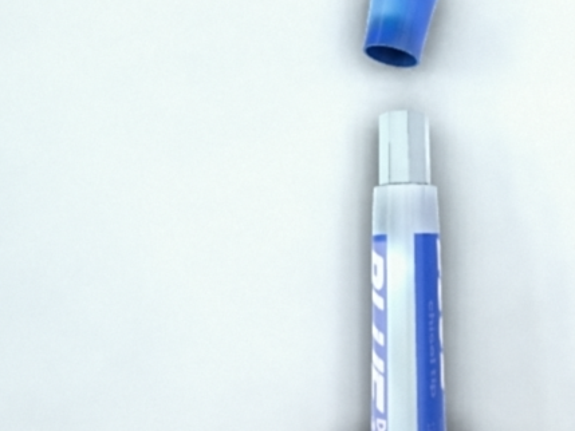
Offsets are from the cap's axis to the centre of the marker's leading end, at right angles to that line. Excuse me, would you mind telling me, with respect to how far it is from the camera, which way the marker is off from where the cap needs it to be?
Too near the camera
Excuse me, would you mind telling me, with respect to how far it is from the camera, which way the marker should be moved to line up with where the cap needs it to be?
Farther from the camera
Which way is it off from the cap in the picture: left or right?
Right
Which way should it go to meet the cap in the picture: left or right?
Left
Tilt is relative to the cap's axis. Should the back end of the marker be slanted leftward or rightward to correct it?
It should be slanted leftward.
